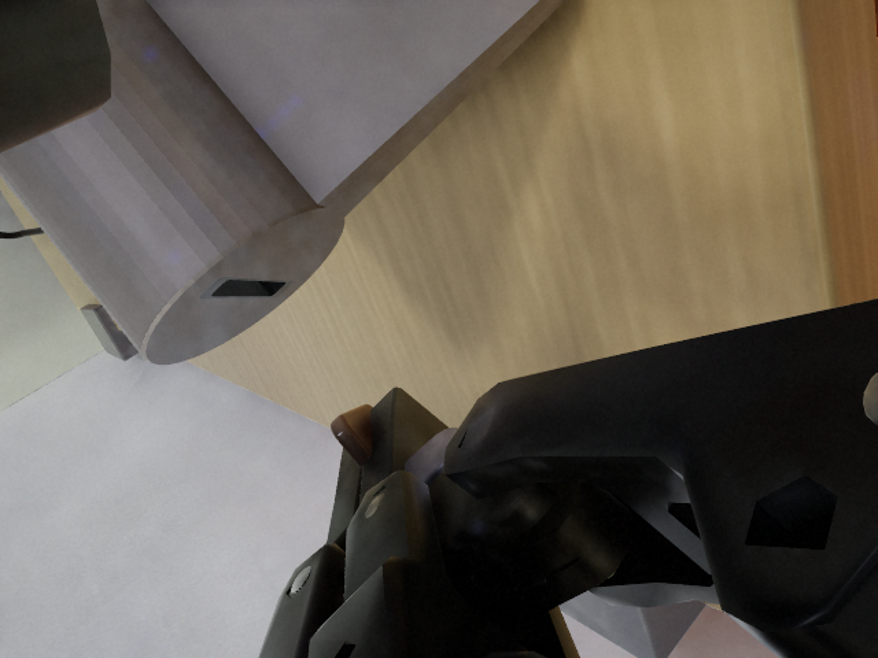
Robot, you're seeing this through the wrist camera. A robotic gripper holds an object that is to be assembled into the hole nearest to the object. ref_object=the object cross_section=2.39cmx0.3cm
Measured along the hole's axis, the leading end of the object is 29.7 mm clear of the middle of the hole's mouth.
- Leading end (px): [348, 412]
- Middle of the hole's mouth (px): [251, 288]
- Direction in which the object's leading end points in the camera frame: [-0.65, -0.75, 0.09]
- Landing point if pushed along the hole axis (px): [244, 283]

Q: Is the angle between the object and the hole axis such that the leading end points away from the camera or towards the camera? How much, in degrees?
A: 0°

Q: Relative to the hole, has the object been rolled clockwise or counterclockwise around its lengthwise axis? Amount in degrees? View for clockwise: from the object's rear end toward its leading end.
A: Clockwise, 4°

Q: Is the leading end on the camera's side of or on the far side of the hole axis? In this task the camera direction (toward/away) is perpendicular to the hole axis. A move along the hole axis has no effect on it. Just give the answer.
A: Camera's side

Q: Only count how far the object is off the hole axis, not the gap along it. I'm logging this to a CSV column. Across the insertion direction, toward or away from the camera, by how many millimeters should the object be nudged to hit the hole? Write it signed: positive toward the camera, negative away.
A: -5.1
